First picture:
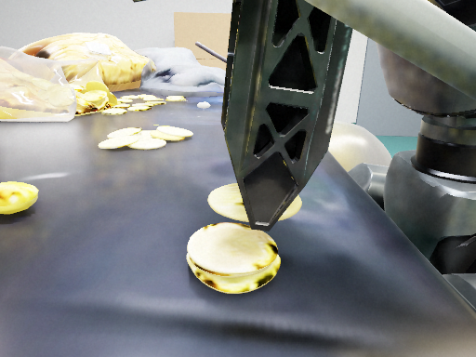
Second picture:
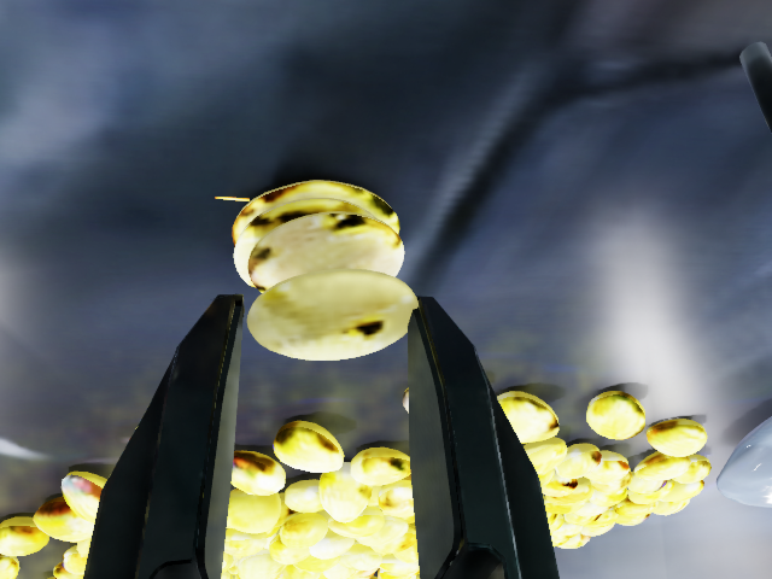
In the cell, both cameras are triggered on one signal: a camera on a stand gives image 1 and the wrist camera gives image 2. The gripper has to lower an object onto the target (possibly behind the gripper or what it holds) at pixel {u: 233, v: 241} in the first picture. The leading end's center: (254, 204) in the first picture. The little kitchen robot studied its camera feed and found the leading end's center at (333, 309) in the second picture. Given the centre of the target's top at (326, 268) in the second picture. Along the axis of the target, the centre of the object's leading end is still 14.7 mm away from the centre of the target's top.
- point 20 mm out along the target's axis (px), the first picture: (234, 191)
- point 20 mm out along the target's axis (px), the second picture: (336, 351)
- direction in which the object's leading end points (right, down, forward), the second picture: [-0.13, -0.85, 0.51]
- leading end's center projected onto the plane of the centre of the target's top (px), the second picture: (326, 248)
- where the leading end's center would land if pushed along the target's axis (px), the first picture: (252, 240)

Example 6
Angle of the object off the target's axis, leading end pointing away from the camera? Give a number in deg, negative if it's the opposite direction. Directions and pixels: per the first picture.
-1

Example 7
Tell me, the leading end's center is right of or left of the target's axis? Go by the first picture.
right

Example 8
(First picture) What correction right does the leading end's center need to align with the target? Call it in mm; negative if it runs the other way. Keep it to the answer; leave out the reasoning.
-7.2

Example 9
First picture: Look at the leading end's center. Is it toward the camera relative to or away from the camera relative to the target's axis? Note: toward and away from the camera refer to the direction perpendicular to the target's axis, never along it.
away

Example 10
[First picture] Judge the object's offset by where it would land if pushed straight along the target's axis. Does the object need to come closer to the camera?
Yes.
